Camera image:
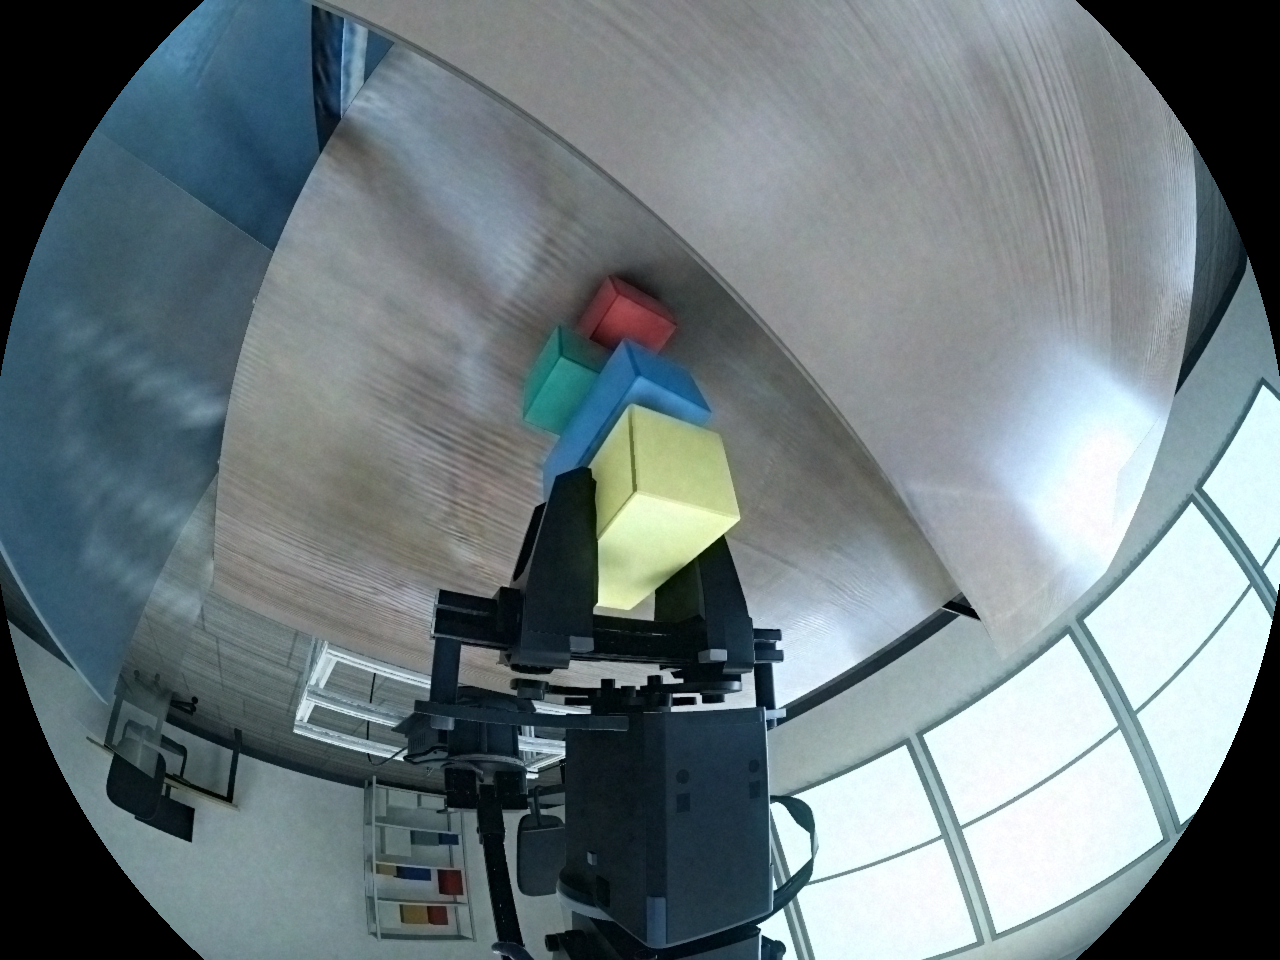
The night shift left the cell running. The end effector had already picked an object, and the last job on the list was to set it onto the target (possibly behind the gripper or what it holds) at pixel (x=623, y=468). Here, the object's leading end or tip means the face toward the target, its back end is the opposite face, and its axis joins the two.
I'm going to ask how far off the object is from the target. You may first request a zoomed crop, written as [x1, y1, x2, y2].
[430, 250, 760, 580]
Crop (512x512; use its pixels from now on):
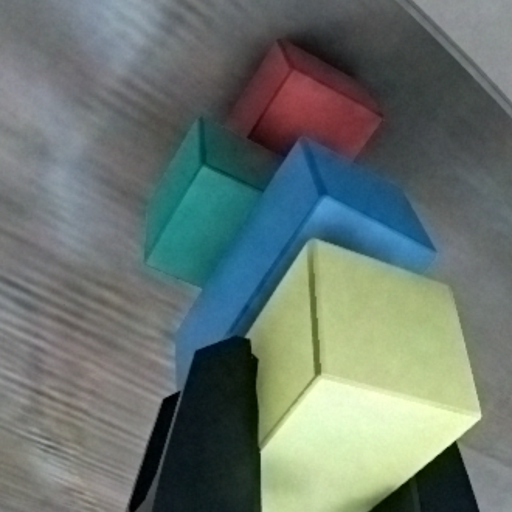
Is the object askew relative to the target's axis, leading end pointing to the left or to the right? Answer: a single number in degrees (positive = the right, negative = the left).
9
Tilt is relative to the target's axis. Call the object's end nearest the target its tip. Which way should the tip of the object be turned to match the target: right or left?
Left
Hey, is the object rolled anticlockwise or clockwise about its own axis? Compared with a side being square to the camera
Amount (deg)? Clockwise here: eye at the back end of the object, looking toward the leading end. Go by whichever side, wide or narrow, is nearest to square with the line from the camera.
Clockwise, 28 degrees
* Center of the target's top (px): [300, 338]
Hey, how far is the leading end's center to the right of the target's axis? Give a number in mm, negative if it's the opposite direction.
-0.3
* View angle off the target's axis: 41 degrees
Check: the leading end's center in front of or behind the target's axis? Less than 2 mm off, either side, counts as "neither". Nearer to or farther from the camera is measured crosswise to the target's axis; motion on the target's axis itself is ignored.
neither
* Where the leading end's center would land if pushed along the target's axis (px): [298, 337]
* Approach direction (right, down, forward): [-0.18, -0.66, 0.73]
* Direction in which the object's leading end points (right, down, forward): [-0.06, -0.79, 0.62]
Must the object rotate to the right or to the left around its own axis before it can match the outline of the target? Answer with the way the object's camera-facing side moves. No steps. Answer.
Right
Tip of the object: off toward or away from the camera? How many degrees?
Toward, 9°
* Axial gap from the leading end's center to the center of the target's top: 7.7 mm
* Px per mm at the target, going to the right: 4.9
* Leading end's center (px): [304, 362]
